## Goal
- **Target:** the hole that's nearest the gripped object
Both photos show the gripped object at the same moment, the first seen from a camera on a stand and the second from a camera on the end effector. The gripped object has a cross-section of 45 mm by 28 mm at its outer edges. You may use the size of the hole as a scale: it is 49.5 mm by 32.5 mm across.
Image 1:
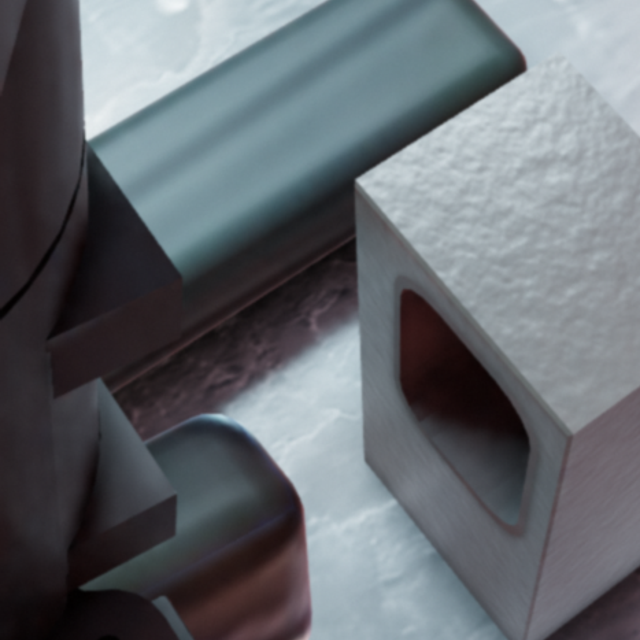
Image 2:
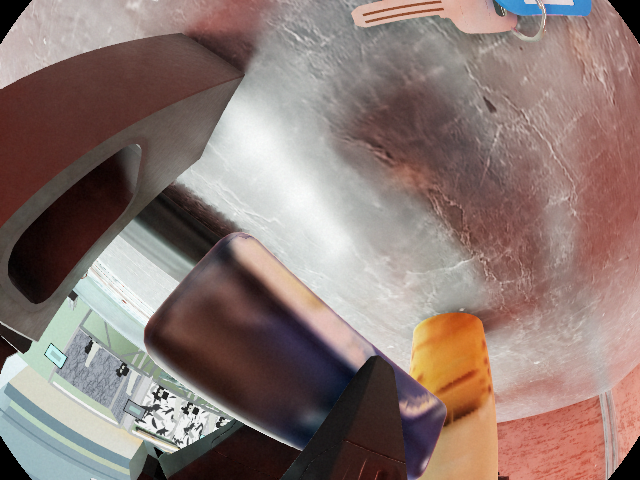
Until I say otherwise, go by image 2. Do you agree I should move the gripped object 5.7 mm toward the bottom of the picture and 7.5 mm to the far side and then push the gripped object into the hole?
No. That move goes the wrong way. Swing the gripped object's back end 9° toward the top of the picture, pivoting on its leading end. Roll it 13° clockwise, as seen from its back end. Shift the gripped object 5.7 mm toward the bottom of the picture and 7.5 mm to the near side. Then guide it straight in.
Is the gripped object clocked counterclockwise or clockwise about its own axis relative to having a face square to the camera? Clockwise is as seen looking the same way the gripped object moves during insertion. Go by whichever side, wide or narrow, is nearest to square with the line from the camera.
clockwise
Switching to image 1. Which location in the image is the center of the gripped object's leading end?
(281, 521)
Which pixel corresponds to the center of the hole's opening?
(460, 412)
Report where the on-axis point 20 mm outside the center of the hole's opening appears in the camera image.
(360, 482)
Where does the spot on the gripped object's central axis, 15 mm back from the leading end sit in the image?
(198, 567)
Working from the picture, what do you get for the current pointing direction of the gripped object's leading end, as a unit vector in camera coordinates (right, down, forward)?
[0.80, -0.42, 0.43]
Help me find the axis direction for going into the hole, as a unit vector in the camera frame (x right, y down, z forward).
[0.78, -0.53, 0.34]
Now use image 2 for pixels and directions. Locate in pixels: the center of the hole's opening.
(81, 223)
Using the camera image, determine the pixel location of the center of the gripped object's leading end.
(183, 280)
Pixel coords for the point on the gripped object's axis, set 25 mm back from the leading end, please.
(247, 336)
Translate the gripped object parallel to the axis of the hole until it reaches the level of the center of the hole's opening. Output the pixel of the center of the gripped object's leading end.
(101, 214)
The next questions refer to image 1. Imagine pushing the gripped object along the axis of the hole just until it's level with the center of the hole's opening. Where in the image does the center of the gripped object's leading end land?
(440, 409)
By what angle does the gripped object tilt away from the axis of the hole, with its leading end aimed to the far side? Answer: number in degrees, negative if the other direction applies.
6
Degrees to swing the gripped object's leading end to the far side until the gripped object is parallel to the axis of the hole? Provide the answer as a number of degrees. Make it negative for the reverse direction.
-6
